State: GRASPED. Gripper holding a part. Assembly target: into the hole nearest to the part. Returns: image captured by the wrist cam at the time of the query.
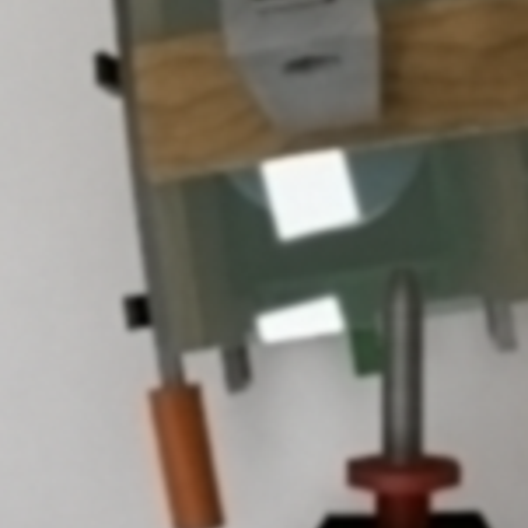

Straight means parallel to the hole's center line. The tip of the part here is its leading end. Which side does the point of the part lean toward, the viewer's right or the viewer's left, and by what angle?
The viewer's right, 9°

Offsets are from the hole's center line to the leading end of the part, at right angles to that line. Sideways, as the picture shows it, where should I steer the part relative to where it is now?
Further left

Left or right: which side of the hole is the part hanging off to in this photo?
right
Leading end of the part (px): [402, 268]
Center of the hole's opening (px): [308, 64]
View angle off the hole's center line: 76°
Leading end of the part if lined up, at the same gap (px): [339, 278]
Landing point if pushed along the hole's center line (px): [371, 58]
